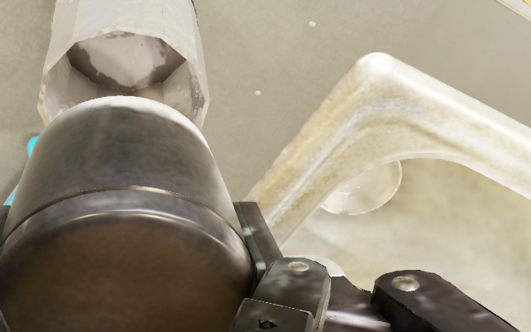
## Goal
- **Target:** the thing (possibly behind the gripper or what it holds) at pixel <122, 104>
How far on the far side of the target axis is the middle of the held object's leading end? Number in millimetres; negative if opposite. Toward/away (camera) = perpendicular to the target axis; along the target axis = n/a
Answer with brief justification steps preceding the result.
Leading end at [121, 172], target at [122, 104]
Gap along the axis ≈ 18.2 mm
Pushed straight on, it lands at [122, 135]
Its miss has a component of 31.9 px further from the camera
Scale that way ≈ 2.91 px/mm
Offset = 31.9 / 2.91 = 11.0 mm
So: +11.0
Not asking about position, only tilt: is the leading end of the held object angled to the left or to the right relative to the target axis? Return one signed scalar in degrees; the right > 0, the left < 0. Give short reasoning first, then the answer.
Leading end at [121, 172]
50 mm back along its center line: [120, 313]
If it were straight, that would be at [115, 311]
The difference has a component of 5.2 px to the right
At about 4.65 px/mm, that's 5.2 / 4.65 = 1.1 mm
Its tail end leans asin(1.1 / 50) = 1° that way, so its leading end points to the left
So: -1
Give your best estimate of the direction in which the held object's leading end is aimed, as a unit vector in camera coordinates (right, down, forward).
[0.00, -0.54, 0.84]
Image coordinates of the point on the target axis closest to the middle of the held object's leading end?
[121, 139]
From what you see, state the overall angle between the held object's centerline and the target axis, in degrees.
1
